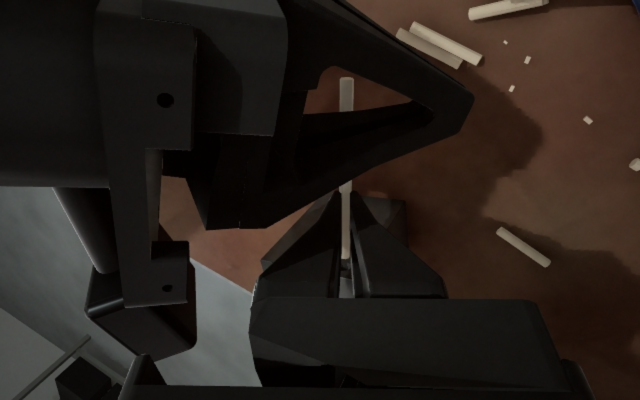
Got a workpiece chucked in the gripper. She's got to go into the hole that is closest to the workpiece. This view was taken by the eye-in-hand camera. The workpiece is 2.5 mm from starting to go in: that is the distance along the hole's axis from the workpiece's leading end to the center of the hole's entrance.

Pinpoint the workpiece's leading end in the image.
(344, 256)

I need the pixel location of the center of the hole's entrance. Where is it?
(344, 266)

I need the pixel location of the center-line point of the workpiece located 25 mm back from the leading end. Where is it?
(345, 210)

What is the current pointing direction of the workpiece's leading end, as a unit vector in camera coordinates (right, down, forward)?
[0.02, 0.85, 0.53]

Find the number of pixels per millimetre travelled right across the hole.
2.2

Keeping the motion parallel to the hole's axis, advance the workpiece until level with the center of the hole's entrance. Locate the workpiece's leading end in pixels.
(345, 260)

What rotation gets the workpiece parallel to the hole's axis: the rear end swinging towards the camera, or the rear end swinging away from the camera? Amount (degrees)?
3 degrees away

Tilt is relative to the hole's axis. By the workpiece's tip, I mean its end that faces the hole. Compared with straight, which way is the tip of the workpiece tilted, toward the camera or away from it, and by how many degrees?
Away from the camera, 3°

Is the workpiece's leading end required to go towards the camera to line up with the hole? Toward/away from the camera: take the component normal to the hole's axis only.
yes

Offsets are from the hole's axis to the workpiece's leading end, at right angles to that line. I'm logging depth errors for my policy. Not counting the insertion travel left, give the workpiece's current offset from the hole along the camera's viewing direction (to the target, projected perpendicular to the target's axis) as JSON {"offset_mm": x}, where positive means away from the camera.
{"offset_mm": 4}

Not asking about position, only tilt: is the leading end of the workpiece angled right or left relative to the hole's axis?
left

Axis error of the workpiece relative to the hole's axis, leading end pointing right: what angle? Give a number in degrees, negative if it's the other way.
-8
